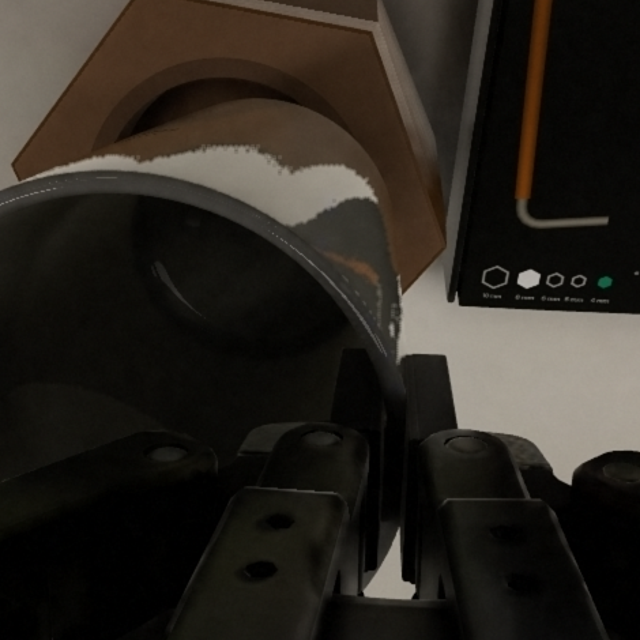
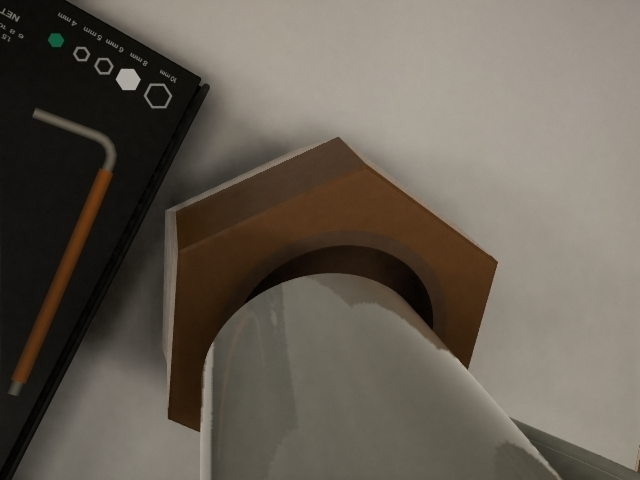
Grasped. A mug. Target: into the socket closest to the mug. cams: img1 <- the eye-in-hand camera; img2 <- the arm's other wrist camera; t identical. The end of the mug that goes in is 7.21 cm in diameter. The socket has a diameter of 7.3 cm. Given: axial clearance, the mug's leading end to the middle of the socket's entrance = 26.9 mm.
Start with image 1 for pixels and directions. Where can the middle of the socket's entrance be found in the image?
(227, 206)

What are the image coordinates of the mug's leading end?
(262, 232)

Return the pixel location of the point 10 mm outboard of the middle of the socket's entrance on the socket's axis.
(221, 214)

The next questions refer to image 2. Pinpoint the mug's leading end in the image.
(318, 375)

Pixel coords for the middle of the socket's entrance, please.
(335, 340)

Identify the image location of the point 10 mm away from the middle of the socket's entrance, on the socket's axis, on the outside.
(342, 356)

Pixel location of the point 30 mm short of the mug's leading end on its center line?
(344, 444)

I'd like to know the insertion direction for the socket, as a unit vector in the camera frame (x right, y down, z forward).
[-0.23, -0.40, 0.89]

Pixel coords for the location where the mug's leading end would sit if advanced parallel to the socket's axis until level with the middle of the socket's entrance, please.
(300, 327)

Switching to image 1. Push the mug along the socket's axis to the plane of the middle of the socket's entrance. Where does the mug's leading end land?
(276, 207)

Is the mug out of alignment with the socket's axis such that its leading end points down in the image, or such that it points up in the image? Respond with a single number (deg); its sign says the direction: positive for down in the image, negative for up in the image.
0

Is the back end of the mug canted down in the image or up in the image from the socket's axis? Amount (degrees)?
0°

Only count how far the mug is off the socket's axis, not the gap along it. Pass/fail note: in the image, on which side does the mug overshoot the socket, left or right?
Right

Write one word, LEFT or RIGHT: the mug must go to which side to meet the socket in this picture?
LEFT
